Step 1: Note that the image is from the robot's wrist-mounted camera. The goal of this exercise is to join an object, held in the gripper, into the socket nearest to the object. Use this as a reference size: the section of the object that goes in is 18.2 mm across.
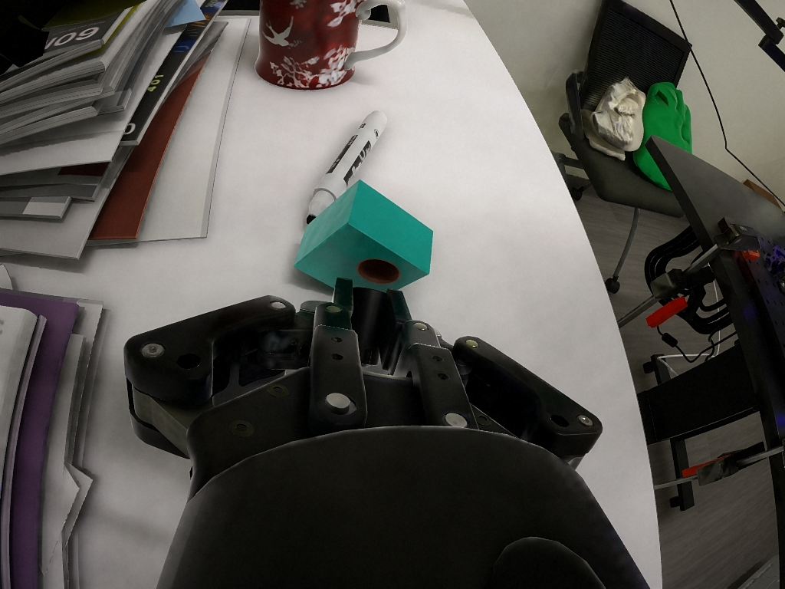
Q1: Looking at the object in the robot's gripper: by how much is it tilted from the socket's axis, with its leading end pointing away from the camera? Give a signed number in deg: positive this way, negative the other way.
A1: -23
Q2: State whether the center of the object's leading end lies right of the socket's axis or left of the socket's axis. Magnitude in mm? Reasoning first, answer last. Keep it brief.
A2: Leading end at (370, 290), socket at (378, 271)
Gap along the axis ≈ 7.8 mm
Pushed straight in, it lands at (373, 276)
Its miss has a component of 4.3 px left
Scale that way ≈ 2.21 px/mm
Offset = 4.3 / 2.21 = 1.9 mm
=> 1.9 mm left
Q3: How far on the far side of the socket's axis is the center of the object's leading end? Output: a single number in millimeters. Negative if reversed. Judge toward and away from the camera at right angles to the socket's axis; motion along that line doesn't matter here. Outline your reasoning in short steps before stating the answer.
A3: Leading end at (370, 290), socket at (378, 271)
Gap along the axis ≈ 7.8 mm
Pushed straight in, it lands at (373, 276)
Its miss has a component of 5.6 px away from the camera
Scale that way ≈ 1.21 px/mm
Offset = 5.6 / 1.21 = 4.6 mm
=> 4.6
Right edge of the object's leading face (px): (388, 294)
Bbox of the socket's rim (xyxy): [357, 259, 399, 283]
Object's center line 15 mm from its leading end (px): (364, 323)
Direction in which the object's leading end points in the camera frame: [0.18, -0.97, 0.14]
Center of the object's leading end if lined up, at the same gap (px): (375, 286)
